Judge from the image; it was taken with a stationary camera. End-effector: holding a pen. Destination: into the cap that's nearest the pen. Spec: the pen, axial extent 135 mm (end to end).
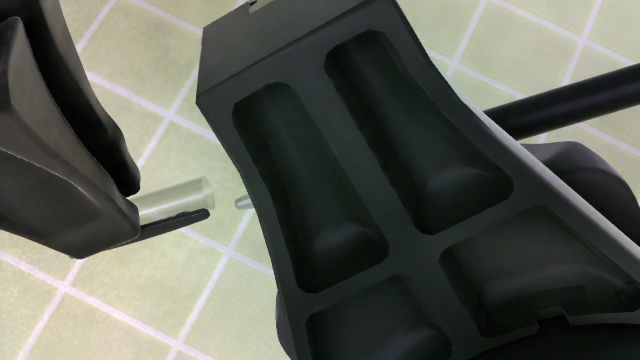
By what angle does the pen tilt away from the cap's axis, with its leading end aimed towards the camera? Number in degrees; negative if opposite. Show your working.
If it were straight, the pen would be seen about 76° from end-on
It's seen about 57° from end-on
Its tail end leans 76 - 57 = 19° towards the camera, so its leading end points away from the camera
Answer: -19
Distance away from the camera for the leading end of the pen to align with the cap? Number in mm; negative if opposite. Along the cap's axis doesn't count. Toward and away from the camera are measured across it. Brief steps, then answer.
Leading end at (237, 204), cap at (208, 192)
Gap along the axis ≈ 7.6 mm
Pushed straight in, it lands at (211, 212)
Its miss has a component of 3.1 px towards the camera
Scale that way ≈ 1.01 px/mm
Offset = 3.1 / 1.01 = 3.1 mm
Answer: 3.1
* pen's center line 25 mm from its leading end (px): (316, 181)
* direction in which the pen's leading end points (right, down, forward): [-0.86, 0.26, 0.44]
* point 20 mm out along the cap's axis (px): (277, 172)
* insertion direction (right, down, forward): [-0.95, 0.28, 0.13]
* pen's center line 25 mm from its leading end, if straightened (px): (325, 178)
